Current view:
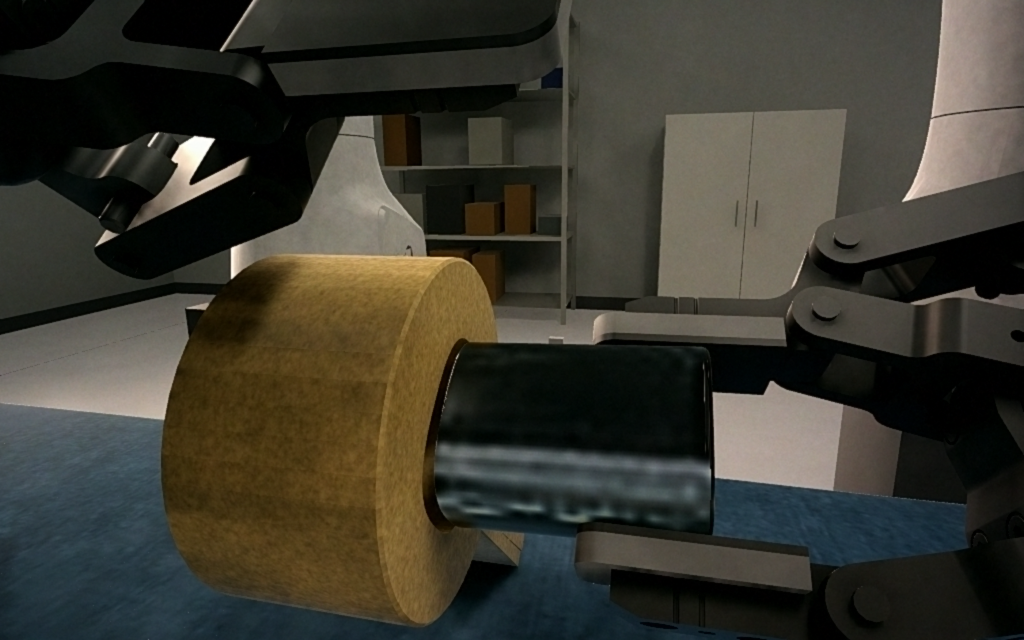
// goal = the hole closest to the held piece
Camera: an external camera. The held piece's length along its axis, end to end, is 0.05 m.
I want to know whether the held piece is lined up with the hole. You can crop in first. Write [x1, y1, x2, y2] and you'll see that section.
[280, 180, 740, 640]
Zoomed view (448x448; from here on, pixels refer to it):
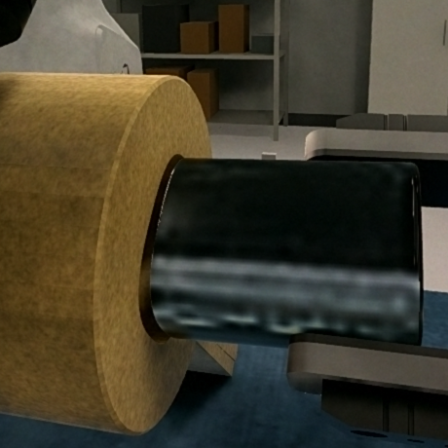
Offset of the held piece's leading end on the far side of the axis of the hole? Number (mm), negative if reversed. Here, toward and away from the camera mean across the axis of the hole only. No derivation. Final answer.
0
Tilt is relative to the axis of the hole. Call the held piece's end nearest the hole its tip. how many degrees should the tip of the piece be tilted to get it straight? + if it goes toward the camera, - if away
+2°
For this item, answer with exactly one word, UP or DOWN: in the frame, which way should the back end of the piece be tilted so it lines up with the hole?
DOWN
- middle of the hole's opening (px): (172, 247)
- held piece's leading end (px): (181, 245)
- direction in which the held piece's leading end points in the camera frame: [-0.97, -0.01, 0.26]
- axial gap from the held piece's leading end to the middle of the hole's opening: 2 mm
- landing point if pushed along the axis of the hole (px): (173, 245)
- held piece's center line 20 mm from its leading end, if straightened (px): (271, 254)
